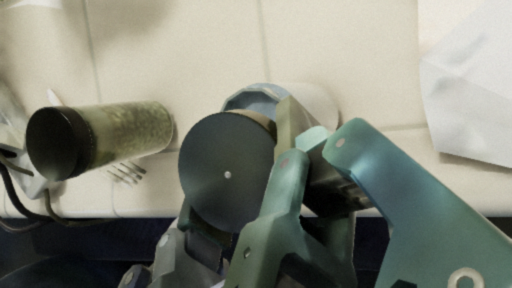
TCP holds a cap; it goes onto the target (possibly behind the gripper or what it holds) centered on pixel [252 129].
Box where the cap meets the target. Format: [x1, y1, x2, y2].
[150, 40, 360, 250]
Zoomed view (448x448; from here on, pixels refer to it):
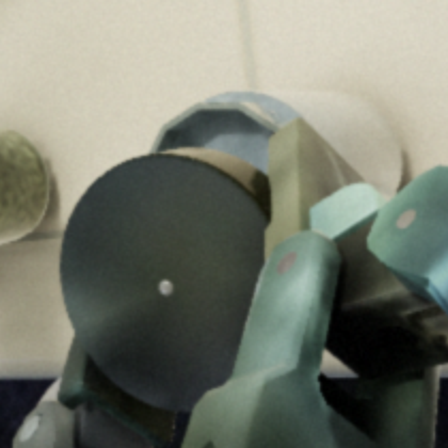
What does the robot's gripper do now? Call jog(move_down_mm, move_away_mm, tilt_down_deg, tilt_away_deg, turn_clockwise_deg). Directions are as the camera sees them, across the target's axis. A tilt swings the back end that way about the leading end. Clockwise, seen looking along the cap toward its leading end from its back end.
jog(-13.6, 5.5, -2, -1, 0)
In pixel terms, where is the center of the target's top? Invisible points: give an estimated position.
(218, 191)
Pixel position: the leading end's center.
(200, 271)
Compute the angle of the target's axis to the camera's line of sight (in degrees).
26
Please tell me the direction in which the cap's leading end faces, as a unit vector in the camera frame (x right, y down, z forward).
[0.42, -0.17, 0.89]
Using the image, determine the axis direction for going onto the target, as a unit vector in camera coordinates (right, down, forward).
[0.42, -0.14, 0.90]
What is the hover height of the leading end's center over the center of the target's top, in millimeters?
29
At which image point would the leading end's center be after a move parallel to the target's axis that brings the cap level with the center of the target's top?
(260, 244)
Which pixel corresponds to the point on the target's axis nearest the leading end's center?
(151, 207)
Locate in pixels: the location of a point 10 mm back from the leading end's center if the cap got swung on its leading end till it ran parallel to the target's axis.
(173, 282)
